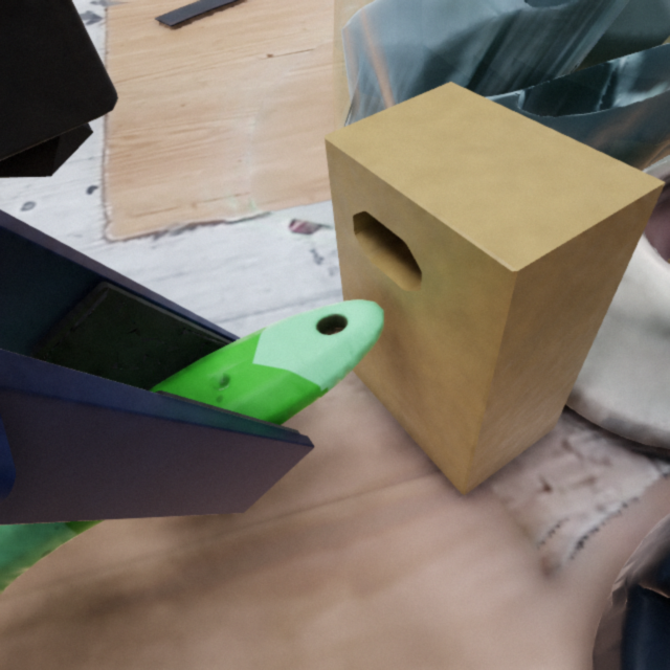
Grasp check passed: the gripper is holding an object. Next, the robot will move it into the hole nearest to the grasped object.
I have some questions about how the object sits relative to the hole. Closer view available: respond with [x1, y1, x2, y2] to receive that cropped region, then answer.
[180, 150, 480, 450]
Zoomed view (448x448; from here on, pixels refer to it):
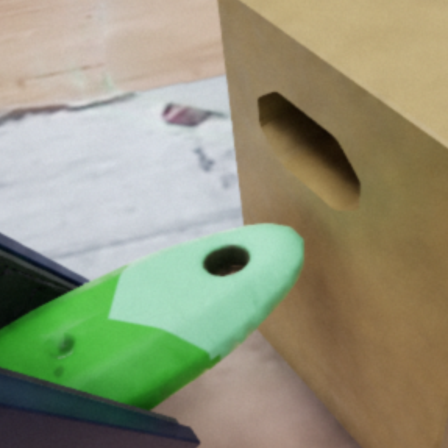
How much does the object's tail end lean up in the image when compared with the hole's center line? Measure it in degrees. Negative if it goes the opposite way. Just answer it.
0
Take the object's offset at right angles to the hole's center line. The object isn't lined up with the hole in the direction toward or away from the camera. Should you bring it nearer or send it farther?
Nearer
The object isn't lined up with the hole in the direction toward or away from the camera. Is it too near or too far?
Too far
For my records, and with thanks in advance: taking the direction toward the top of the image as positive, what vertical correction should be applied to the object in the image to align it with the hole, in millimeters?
+13.4 mm
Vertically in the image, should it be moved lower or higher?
Higher
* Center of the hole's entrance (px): (306, 151)
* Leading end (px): (297, 239)
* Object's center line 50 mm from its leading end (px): (63, 374)
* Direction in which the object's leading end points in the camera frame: [0.83, -0.48, 0.29]
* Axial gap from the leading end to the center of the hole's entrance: 4.8 mm
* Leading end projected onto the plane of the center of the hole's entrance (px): (318, 227)
